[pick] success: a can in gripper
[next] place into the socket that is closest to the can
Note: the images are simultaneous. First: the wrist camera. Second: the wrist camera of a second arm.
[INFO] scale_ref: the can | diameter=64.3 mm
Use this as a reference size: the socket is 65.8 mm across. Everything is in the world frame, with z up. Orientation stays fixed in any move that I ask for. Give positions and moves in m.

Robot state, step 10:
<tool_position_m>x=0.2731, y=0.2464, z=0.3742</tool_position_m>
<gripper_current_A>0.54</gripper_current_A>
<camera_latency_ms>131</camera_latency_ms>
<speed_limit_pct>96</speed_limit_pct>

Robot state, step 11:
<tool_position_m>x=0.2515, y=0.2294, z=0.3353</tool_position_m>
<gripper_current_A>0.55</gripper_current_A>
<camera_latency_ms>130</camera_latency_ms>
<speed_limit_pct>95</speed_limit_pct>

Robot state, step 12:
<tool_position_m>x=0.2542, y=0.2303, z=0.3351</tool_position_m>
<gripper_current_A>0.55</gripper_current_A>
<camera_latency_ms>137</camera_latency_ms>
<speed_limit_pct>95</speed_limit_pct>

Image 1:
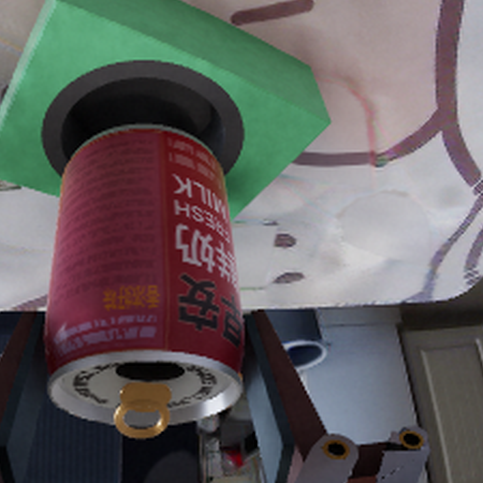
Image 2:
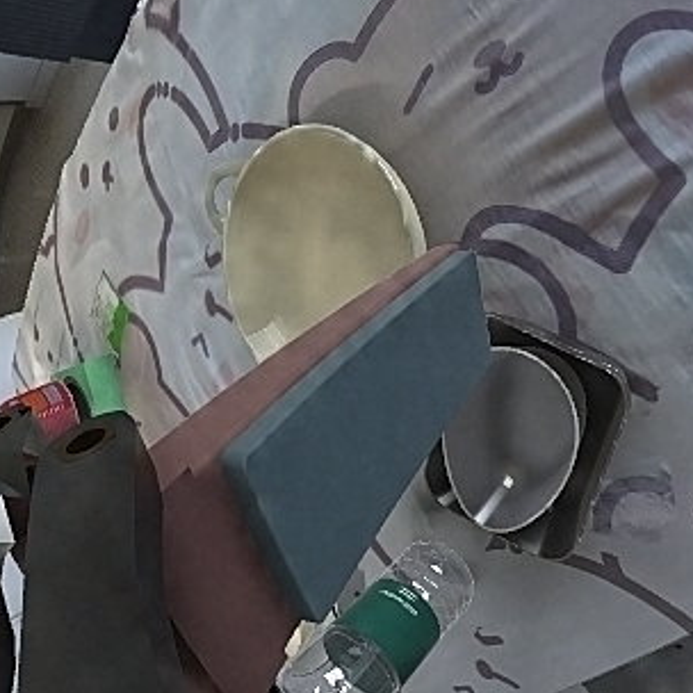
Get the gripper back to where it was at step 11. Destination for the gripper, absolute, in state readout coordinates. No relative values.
x=0.2515, y=0.2294, z=0.3353
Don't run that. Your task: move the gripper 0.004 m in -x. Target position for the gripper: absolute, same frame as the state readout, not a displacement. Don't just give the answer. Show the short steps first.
Now at x=0.2542, y=0.2303, z=0.3351
Move by x=-0.0040, y=0.0000, z=0.0000
x: 0.2542 - 0.0040 = 0.2502
y: 0.2303 + 0.0000 = 0.2303
z: 0.3351 + 0.0000 = 0.3351
So: x=0.2502, y=0.2303, z=0.3351
